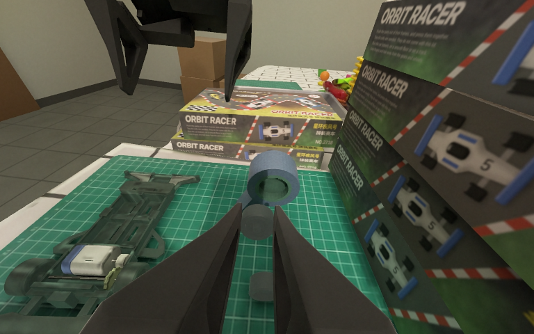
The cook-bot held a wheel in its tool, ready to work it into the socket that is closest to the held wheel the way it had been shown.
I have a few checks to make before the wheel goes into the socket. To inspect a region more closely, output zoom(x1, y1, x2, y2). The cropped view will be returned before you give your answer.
zoom(180, 130, 300, 250)
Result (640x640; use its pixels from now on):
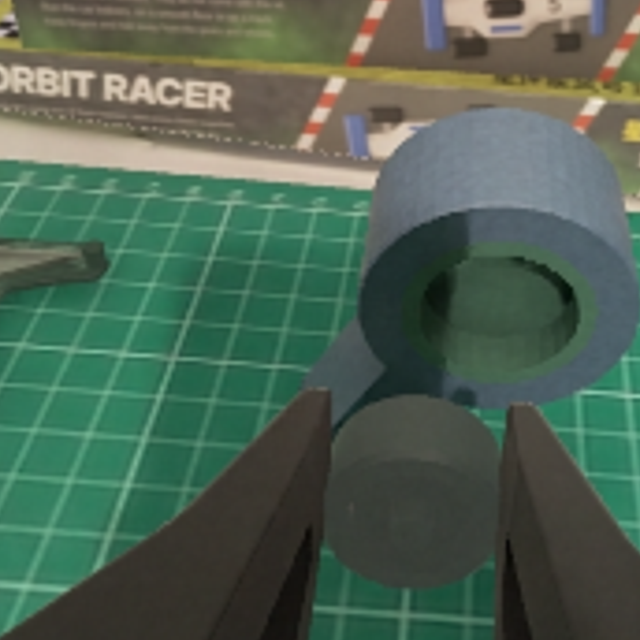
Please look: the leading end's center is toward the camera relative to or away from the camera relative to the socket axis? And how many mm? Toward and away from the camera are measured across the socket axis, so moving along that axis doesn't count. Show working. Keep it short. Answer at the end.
Leading end at [416, 461], socket at [498, 316]
Gap along the axis ≈ 29.0 mm
Pushed straight in, it lands at [427, 298]
Its miss has a component of 16.5 px toward the camera
Scale that way ≈ 4.96 px/mm
Offset = 16.5 / 4.96 = 3.3 mm
Answer: 3.3 mm toward
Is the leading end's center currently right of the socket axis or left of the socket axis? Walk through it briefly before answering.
Leading end at [416, 461], socket at [498, 316]
Gap along the axis ≈ 29.0 mm
Pushed straight in, it lands at [427, 298]
Its miss has a component of 71.9 px left
Scale that way ≈ 6.82 px/mm
Offset = 71.9 / 6.82 = 10.5 mm
Answer: Left
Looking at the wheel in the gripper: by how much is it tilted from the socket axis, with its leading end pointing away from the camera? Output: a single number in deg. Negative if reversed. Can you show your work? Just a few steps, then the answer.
Leading end at [416, 461]
10 mm back along its center line: [411, 520]
If it were straight, that would be at [412, 532]
The difference has a component of 10.3 px toward the camera
At about 5.2 px/mm, that's 10.3 / 5.2 = 2.0 mm
Its back end leans asin(2.0 / 10) = 12° that way, so its leading end points away from the camera
Answer: 12
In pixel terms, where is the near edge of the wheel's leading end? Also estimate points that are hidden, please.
[416, 390]
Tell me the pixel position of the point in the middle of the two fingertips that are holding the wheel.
[417, 436]
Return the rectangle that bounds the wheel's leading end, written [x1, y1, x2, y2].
[330, 391, 502, 525]
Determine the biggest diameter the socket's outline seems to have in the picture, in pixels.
161
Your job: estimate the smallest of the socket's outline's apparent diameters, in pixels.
116
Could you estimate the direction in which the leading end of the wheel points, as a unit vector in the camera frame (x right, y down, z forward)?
[0.01, -0.44, 0.90]
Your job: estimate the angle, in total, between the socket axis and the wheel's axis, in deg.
11
